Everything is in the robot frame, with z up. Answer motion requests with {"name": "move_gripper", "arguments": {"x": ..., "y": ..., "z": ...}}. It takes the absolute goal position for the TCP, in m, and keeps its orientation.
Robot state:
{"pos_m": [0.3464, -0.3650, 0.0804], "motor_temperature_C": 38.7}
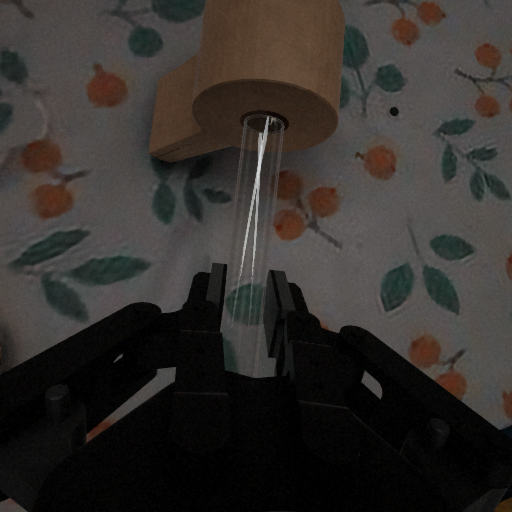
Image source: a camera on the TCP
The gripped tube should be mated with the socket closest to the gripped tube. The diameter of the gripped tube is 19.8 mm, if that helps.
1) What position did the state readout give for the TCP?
[0.3464, -0.3650, 0.0804]
